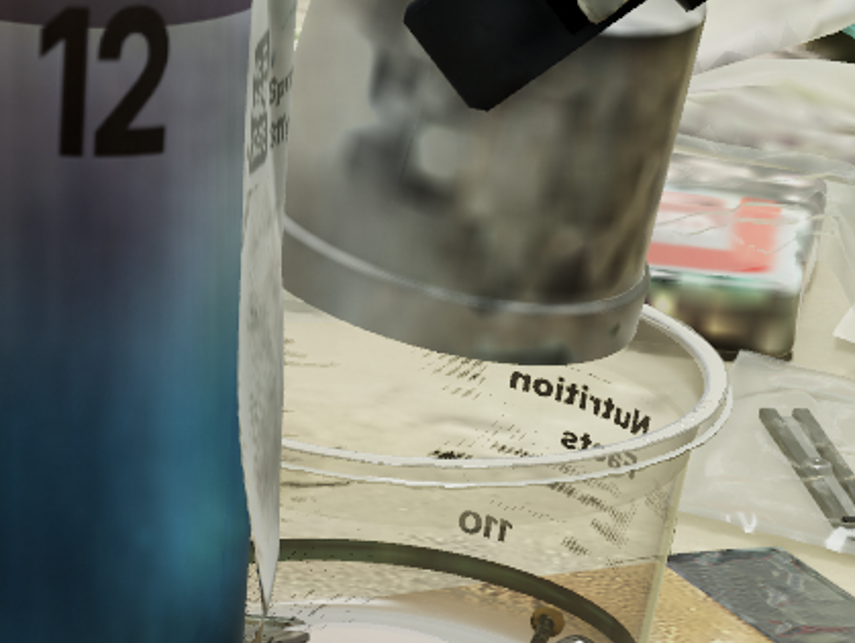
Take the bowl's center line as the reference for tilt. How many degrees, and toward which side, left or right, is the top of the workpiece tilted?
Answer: 9 degrees, right
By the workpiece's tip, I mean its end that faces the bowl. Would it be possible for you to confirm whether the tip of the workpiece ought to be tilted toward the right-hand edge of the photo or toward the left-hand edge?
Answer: It ought to be tilted toward the right-hand edge.
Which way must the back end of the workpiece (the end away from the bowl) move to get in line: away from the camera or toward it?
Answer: Away from the camera
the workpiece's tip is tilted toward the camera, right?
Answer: no
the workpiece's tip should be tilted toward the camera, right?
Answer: yes
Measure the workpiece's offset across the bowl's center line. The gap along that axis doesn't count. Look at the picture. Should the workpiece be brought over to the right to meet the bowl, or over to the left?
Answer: left
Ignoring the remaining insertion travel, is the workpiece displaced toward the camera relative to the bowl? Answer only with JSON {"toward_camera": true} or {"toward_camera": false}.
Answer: {"toward_camera": true}
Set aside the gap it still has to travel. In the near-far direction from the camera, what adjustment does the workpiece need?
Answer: Move it farther from the camera.
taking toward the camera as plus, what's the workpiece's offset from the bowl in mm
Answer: +10 mm
